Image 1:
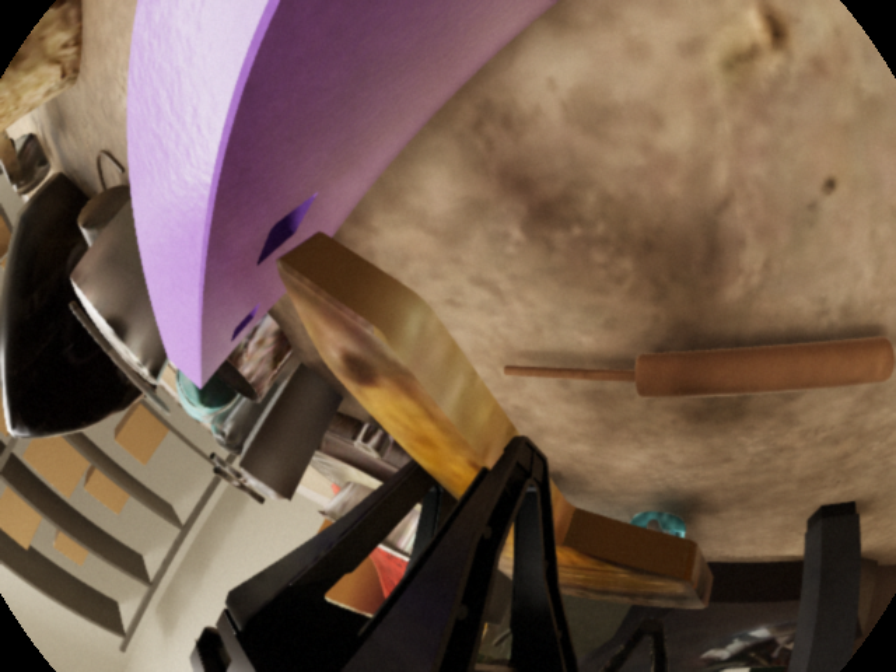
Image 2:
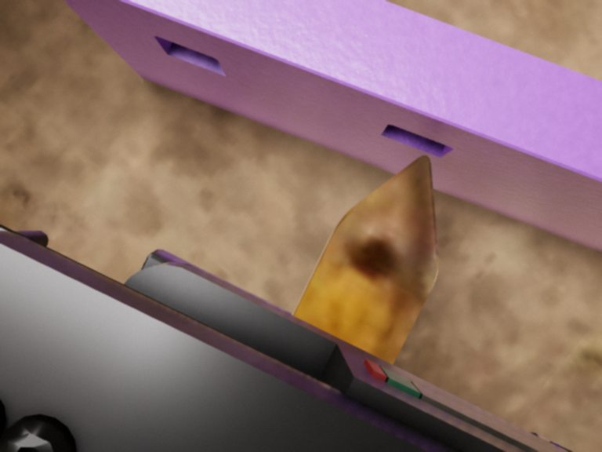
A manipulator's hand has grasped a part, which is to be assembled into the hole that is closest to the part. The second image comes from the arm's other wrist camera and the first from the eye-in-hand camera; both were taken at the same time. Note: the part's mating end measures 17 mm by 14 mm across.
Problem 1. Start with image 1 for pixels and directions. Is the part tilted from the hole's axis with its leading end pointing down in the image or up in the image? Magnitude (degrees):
up, 8.5 degrees

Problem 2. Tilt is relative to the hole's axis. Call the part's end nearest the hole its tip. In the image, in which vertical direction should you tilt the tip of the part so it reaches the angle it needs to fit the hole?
Down

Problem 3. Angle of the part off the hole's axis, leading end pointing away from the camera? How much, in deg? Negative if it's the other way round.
-0.5

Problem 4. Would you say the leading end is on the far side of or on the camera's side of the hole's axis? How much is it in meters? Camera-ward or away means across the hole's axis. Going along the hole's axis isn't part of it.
camera's side, 0.004 m
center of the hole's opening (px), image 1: (284, 230)
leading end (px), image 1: (296, 245)
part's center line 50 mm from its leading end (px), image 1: (429, 406)
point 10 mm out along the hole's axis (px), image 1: (314, 258)
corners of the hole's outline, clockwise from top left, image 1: (271, 226), (318, 191), (294, 233), (255, 268)
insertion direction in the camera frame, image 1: [-0.69, -0.65, -0.32]
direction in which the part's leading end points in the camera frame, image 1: [-0.58, -0.76, -0.31]
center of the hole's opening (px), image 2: (415, 141)
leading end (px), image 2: (421, 161)
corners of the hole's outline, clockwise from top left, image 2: (388, 123), (454, 148), (440, 157), (380, 134)
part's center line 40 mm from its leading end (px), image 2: (359, 294)
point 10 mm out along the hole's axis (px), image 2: (403, 175)
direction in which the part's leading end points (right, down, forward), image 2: [0.44, -0.89, 0.14]
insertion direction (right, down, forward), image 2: [0.36, -0.93, 0.02]
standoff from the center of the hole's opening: 0.005 m
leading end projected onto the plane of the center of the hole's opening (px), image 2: (428, 143)
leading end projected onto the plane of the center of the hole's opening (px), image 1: (280, 230)

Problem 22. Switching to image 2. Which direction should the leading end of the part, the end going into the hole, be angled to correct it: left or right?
left

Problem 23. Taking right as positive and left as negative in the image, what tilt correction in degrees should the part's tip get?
-4.1°
